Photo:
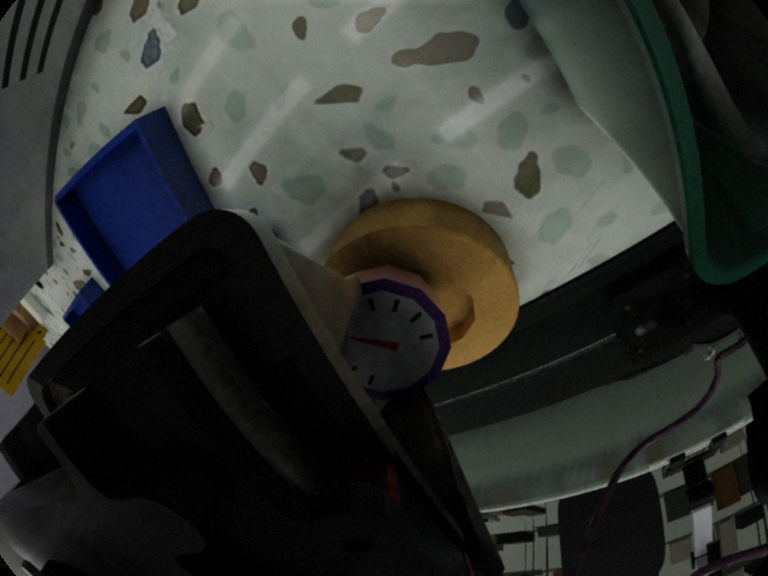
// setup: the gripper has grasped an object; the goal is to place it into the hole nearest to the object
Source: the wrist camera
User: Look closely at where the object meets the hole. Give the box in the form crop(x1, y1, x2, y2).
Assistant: crop(230, 150, 570, 490)
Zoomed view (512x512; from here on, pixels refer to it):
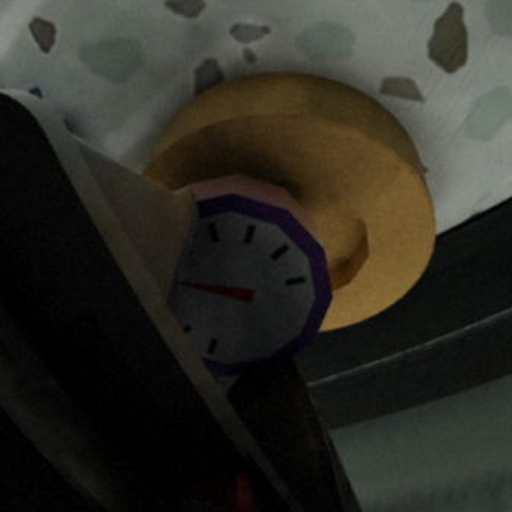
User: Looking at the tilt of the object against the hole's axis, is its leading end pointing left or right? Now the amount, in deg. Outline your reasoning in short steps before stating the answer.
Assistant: Leading end at [234, 260]
20 mm back along its center line: [229, 294]
If it were straight, that would be at [224, 322]
The difference has a component of 3.0 px right
At about 4.26 px/mm, that's 3.0 / 4.26 = 0.7 mm
Its rear end leans asin(0.7 / 20) = 2° that way, so its leading end points left
Answer: 2° left
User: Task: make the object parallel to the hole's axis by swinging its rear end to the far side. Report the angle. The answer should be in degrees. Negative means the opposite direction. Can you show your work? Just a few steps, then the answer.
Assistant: If it were straight, the object would be seen about 49° from end-on
It's seen about 23° from end-on
Its rear end leans 49 - 23 = 26° to the near side, so its leading end points to the far side
Answer: 26
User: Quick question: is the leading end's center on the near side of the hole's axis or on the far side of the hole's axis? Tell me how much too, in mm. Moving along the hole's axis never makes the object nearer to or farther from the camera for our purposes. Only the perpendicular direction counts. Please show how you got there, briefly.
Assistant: Leading end at [234, 260], hole at [281, 249]
Gap along the axis ≈ 13.0 mm
Pushed straight in, it lands at [240, 226]
Its miss has a component of 18.1 px to the near side
Scale that way ≈ 2.4 px/mm
Offset = 18.1 / 2.4 = 7.5 mm
Answer: 7.5 mm to the near side
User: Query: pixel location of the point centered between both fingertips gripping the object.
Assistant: [184, 303]
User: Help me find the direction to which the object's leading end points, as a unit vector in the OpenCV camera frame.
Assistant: [0.06, -0.28, 0.96]
